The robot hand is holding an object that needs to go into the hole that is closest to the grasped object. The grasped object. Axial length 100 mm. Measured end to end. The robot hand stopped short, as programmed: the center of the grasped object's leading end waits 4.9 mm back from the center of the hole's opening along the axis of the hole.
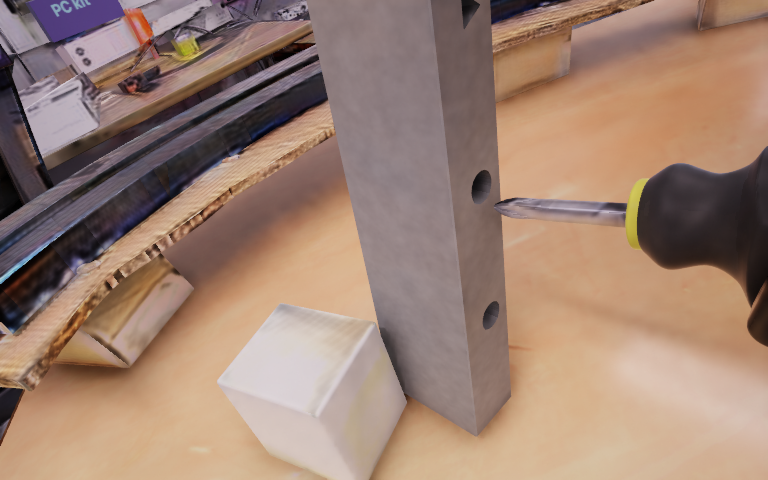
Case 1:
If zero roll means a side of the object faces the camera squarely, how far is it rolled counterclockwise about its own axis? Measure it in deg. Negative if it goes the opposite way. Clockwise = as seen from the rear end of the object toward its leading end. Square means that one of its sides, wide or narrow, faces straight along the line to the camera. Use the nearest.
28

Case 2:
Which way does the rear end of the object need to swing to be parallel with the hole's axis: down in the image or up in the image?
down

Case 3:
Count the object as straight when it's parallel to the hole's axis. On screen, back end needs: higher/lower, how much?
Lower, 8°

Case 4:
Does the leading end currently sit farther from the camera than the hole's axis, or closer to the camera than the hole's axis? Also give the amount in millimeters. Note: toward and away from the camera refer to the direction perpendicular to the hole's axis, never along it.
farther, 1 mm

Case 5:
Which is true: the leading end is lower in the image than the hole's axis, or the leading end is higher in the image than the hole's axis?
lower

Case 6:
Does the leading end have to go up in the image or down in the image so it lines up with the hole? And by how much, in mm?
up, 4 mm

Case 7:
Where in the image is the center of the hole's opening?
(481, 187)

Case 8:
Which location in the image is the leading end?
(494, 206)

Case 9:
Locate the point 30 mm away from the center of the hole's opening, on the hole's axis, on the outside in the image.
(584, 210)

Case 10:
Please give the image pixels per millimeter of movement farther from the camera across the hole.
1.9

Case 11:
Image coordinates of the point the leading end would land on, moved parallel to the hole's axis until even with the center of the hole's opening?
(480, 202)

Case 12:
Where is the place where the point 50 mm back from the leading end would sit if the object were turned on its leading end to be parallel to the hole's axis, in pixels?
(692, 254)
